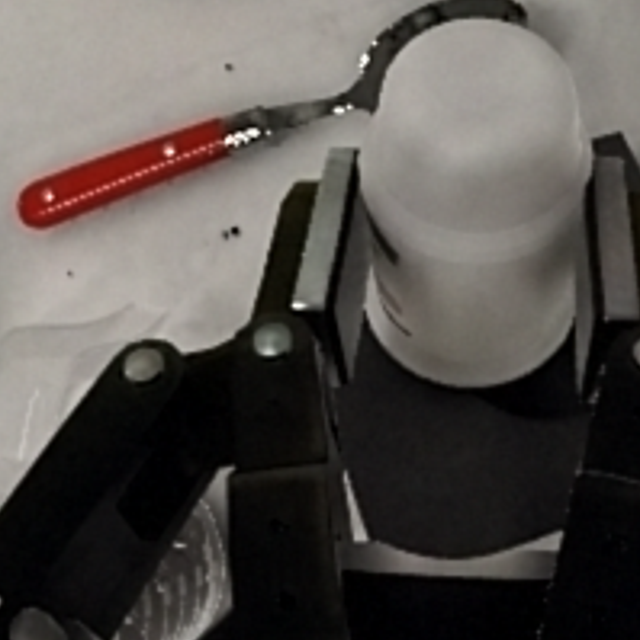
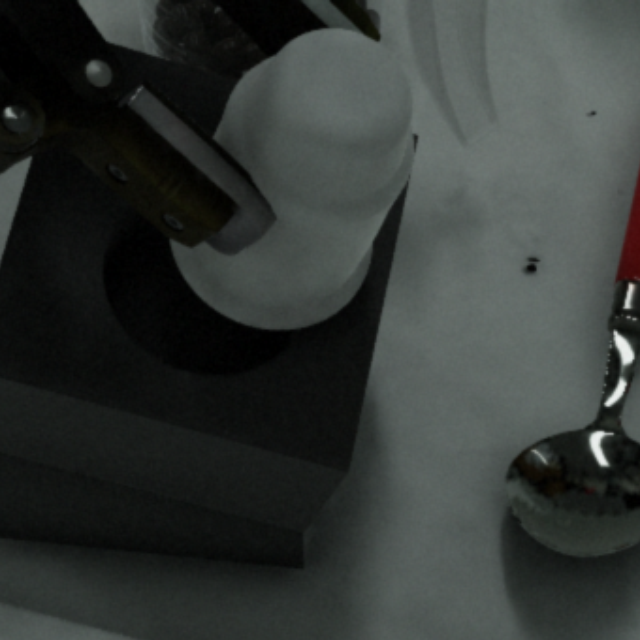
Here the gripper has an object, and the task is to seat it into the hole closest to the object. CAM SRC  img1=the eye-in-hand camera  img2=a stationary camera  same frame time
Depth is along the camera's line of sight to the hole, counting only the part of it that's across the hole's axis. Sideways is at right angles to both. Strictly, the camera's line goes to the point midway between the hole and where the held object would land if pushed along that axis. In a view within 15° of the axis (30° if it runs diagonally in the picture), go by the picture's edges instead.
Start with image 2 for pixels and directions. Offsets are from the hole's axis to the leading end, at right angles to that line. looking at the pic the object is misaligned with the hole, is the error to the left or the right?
to the right
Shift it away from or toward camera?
Toward
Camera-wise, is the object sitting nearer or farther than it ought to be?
farther
